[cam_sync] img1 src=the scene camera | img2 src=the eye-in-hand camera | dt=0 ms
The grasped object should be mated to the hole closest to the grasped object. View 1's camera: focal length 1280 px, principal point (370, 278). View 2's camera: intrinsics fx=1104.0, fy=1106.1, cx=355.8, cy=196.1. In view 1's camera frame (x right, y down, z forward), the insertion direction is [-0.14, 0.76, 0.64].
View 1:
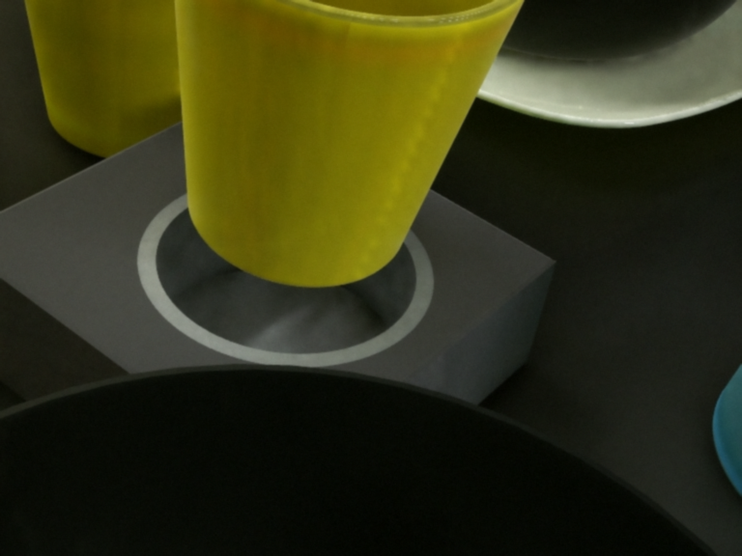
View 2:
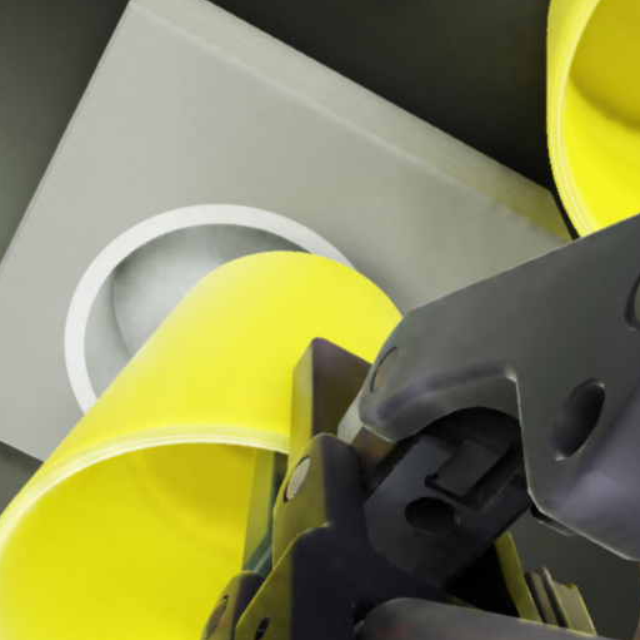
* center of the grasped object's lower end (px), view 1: (297, 214)
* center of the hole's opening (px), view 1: (287, 263)
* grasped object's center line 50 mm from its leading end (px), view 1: (330, 48)
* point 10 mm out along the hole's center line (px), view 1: (291, 231)
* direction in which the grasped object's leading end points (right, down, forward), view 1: [-0.19, 0.72, 0.67]
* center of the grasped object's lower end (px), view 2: (290, 361)
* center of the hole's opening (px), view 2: (225, 357)
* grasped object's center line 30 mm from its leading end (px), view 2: (272, 441)
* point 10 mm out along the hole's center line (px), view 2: (219, 378)
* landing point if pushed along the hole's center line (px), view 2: (292, 352)
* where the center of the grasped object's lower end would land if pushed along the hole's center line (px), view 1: (295, 226)
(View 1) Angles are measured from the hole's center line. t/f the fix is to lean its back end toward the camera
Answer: false
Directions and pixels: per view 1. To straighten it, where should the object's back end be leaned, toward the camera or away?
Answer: It should be leaned away from the camera.
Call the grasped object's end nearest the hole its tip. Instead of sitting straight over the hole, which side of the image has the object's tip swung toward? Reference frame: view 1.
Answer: Left
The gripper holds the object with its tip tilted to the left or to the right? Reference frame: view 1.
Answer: The tip is tilted to the left.
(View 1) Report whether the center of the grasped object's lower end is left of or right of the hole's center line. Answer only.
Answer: right
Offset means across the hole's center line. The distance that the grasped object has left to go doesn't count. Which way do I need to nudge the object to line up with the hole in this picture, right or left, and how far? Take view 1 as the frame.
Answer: Left, 0.8 mm
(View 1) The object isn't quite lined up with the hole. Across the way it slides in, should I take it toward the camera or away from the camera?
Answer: toward
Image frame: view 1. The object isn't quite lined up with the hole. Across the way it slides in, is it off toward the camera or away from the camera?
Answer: away
